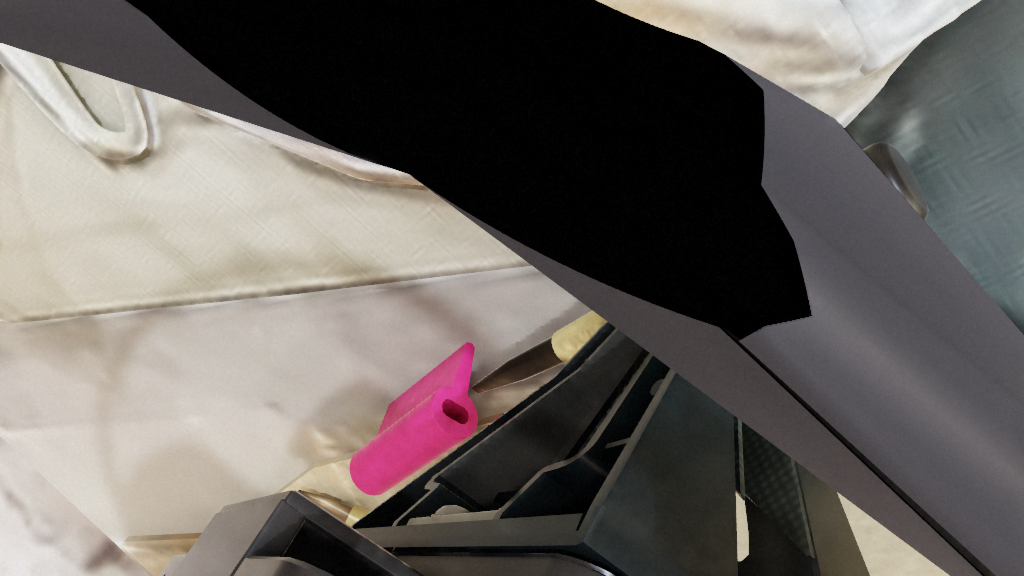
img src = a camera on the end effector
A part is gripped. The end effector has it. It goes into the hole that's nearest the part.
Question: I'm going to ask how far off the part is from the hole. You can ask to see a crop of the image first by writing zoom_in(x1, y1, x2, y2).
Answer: zoom_in(420, 310, 590, 480)
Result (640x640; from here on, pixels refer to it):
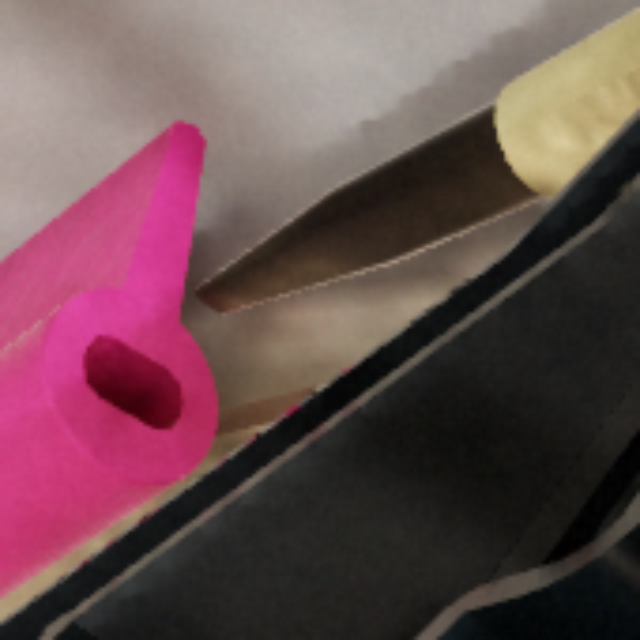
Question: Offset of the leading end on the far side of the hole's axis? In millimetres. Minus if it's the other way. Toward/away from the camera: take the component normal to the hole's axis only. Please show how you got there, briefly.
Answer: Leading end at [210, 300], hole at [133, 382]
Gap along the axis ≈ 6.3 mm
Pushed straight in, it lands at [158, 337]
Its miss has a component of 46.5 px further from the camera
Scale that way ≈ 10.27 px/mm
Offset = 46.5 / 10.27 = 4.5 mm
=> 4.5
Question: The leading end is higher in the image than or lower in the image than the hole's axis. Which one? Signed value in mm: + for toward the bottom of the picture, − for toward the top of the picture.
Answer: -1.6
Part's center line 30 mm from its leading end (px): [515, 149]
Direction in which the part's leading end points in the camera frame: [-0.67, 0.41, 0.62]
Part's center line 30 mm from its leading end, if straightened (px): [488, 99]
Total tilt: 7 deg
